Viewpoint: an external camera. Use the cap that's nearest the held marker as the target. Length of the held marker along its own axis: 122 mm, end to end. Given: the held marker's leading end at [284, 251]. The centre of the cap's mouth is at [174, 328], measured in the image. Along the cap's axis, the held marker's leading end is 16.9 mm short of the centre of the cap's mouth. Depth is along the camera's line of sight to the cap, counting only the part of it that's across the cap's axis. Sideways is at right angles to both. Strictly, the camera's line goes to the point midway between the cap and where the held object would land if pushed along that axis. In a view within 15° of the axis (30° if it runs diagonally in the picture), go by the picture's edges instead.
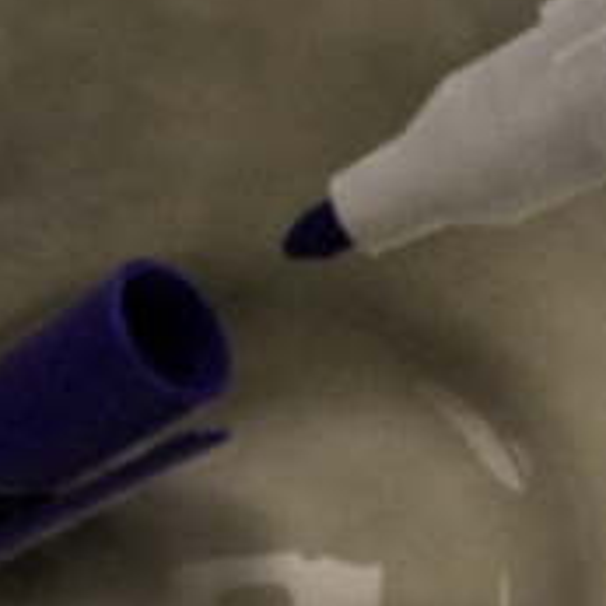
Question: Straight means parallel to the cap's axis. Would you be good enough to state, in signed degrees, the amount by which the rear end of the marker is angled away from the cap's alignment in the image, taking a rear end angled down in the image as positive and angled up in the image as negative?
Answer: +5°
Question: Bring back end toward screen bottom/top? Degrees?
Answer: Toward screen top, 5°
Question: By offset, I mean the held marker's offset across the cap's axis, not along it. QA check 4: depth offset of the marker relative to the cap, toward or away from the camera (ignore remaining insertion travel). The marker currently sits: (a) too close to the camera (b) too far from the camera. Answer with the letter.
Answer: a
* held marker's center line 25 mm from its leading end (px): [545, 118]
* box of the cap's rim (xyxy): [121, 268, 223, 390]
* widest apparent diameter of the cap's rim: 137 px
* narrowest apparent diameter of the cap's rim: 81 px
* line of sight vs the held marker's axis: 62°
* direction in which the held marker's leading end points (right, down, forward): [-0.83, 0.38, 0.41]
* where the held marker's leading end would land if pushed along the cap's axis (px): [151, 338]
